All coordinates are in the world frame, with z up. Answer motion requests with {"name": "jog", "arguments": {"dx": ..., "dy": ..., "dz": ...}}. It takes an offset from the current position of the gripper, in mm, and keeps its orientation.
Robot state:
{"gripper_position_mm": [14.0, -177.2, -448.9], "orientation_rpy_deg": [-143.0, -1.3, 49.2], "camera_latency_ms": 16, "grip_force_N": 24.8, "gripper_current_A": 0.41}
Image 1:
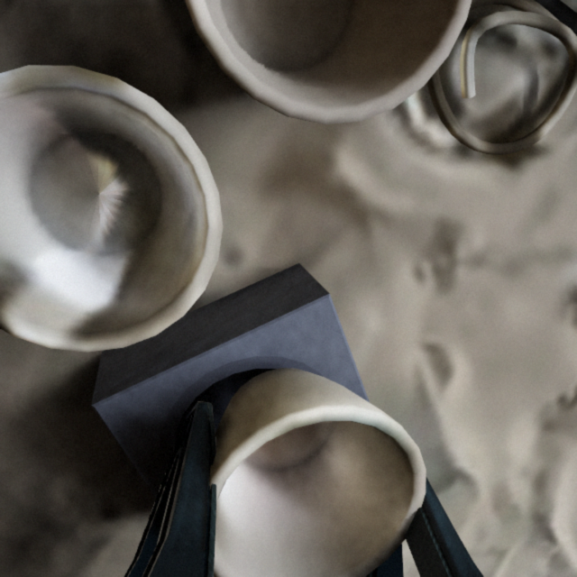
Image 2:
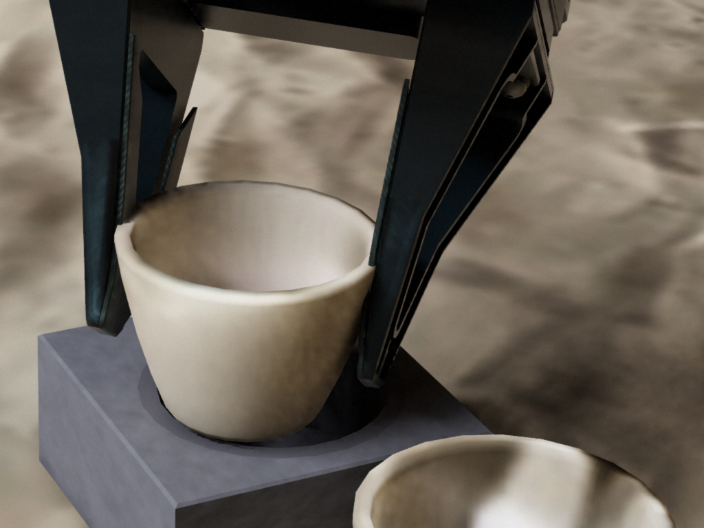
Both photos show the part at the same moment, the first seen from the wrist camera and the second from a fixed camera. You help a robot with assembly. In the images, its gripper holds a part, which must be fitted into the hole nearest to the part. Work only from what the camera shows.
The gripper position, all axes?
[14.0, -177.2, -448.9]

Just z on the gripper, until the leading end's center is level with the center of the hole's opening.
{"name": "jog", "arguments": {"dx": 0.0, "dy": 0.0, "dz": -1.2}}

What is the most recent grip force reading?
24.8 N
